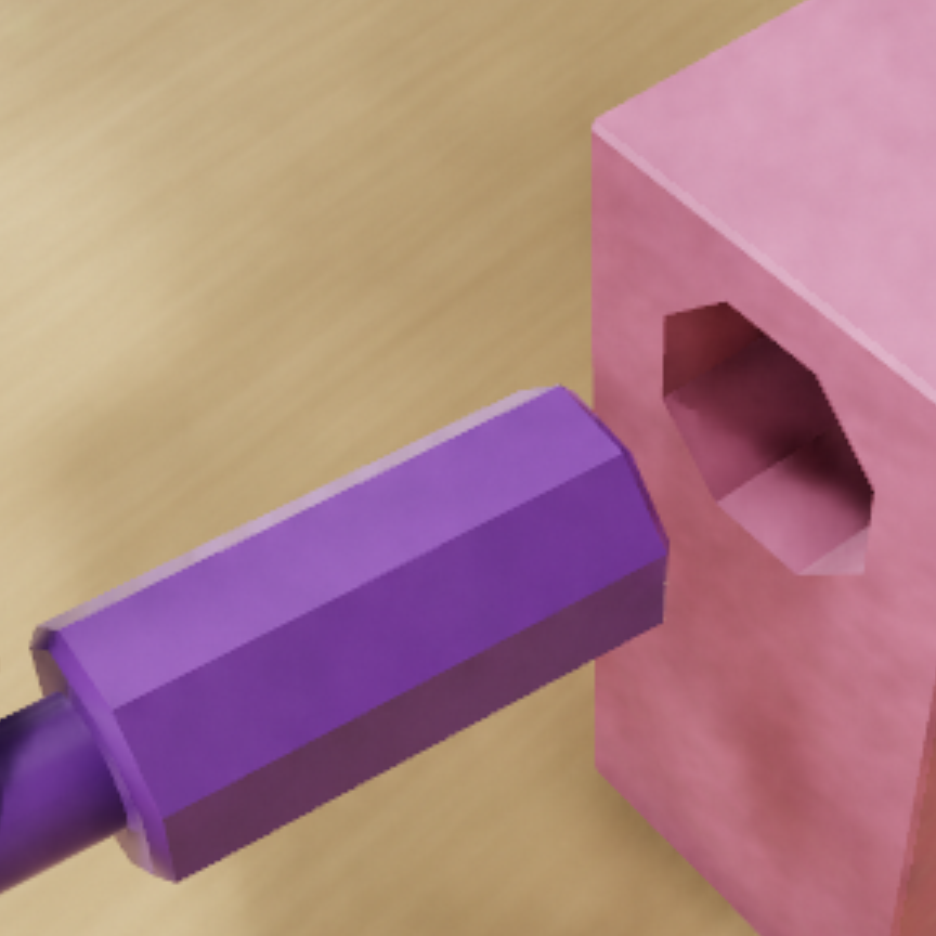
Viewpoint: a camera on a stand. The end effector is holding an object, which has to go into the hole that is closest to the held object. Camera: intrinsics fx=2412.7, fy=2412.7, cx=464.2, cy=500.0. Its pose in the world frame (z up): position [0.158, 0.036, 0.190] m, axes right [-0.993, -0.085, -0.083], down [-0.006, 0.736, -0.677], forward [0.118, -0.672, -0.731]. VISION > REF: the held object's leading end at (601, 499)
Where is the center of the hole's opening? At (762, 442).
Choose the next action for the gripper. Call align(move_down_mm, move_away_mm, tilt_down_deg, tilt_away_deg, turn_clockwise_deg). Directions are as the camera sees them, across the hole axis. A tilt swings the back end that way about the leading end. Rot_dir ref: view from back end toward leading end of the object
align(2.8, -1.5, 5, -2, 0)
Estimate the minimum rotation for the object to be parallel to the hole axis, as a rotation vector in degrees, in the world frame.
[-1, 1, 5]
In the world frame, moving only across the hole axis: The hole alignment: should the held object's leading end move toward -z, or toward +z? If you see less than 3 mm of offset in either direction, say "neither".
neither
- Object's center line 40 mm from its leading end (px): (91, 760)
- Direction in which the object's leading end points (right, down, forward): [0.84, -0.42, 0.33]
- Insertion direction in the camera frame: [0.79, -0.49, 0.37]
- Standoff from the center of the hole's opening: 12.3 mm
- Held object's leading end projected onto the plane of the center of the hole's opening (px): (733, 415)
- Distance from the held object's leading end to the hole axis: 3.1 mm
